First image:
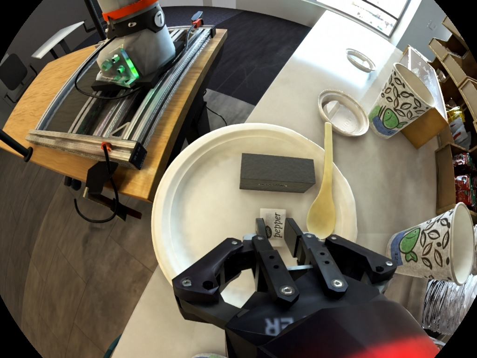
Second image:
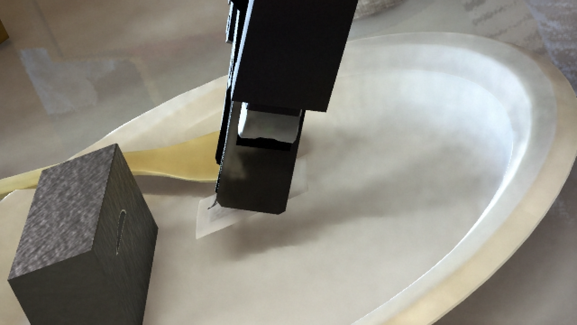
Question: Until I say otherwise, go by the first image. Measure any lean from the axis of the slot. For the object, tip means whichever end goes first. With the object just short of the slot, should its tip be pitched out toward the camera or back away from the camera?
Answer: Out toward the camera
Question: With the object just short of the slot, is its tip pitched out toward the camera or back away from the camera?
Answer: Back away from the camera
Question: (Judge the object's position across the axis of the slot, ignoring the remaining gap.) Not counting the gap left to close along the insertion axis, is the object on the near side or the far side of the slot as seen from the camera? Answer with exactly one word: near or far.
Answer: far
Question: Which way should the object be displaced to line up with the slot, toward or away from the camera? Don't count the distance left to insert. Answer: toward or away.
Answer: toward
